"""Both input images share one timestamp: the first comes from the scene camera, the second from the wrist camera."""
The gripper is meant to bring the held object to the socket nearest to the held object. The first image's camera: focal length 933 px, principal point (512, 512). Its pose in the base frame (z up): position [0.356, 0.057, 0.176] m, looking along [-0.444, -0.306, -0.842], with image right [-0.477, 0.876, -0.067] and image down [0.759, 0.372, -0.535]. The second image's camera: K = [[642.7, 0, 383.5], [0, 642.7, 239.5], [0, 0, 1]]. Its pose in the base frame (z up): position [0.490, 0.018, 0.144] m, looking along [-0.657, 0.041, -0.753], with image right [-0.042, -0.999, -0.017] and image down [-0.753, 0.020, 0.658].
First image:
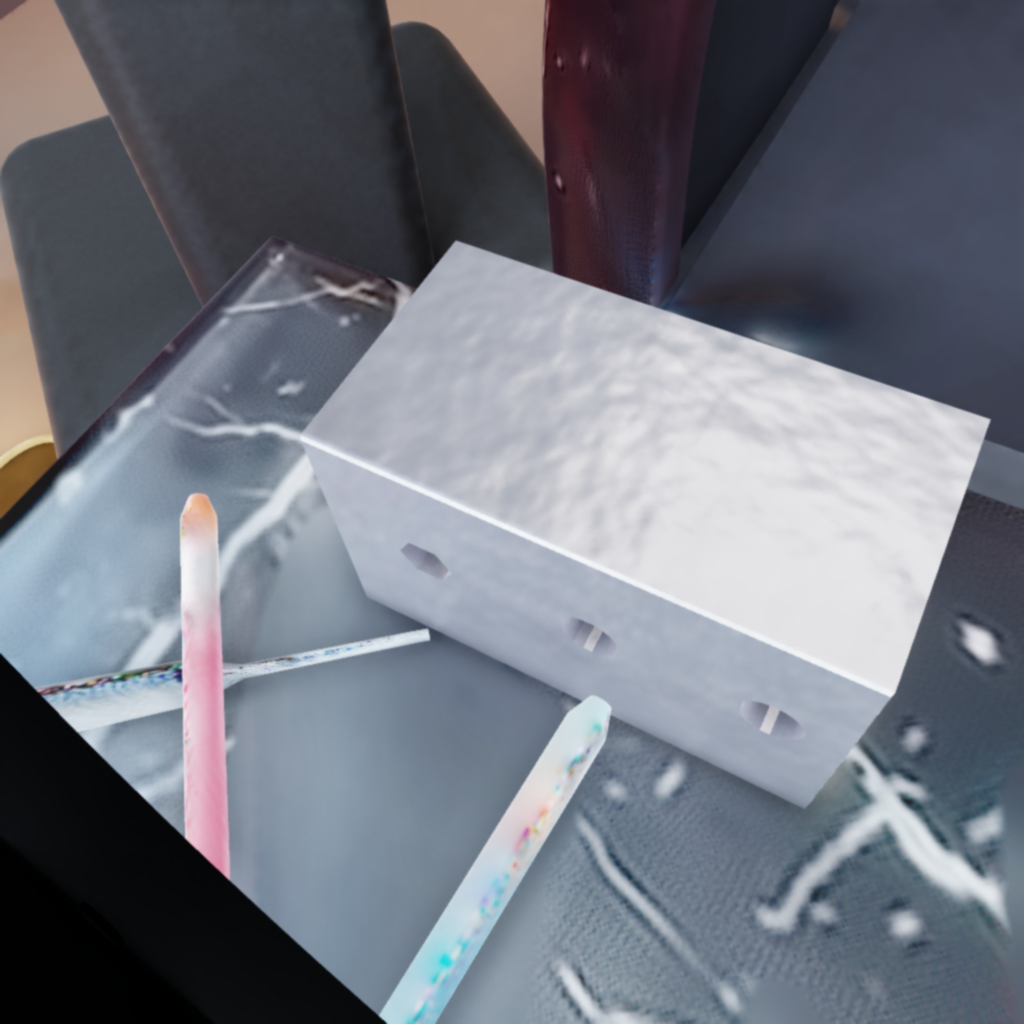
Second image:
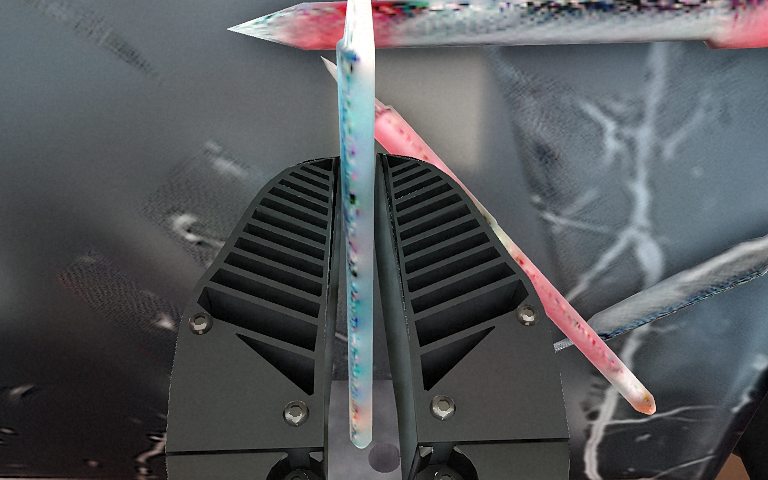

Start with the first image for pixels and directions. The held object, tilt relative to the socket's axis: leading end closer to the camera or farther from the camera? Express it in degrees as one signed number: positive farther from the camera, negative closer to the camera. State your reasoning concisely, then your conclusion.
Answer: If it were straight, the held object would be seen about 71° from end-on
It's seen about 69° from end-on
Its back end leans 71 - 69 = 2° closer to the camera, so its leading end points farther from the camera
Answer: 2
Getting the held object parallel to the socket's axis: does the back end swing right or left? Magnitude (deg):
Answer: 4° right
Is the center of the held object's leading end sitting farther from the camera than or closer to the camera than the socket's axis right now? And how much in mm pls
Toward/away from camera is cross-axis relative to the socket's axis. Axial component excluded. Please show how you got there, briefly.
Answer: The first image: leading end at (600, 703), socket at (587, 636)
The second image: leading end at (361, 442), socket at (384, 457)
Let g be the gap along the axis, d the offset away from the first image's camera, and s the offset to the right in the first image
s ≈ 6.9 mm
In the first image it looks 8.4 mm out along the axis: 0.93 g + 0.38 d - 0.01 s = 8.4
In the second image it looks 5.1 mm out along the axis: 0.5 g + 0.83 d + 0.22 s = 5.1
Solving: g = 9.7 mm, d = -1.6 mm
Answer: 1.6 mm closer
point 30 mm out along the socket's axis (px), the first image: (501, 796)
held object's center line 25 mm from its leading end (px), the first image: (517, 838)
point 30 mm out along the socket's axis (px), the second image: (380, 404)
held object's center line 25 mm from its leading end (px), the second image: (361, 399)
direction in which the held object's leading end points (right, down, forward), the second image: [-0.02, 0.72, 0.69]
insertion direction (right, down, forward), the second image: [0.04, 0.75, 0.66]
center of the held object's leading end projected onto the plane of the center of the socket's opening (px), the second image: (363, 458)
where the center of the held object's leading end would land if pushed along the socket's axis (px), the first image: (626, 653)
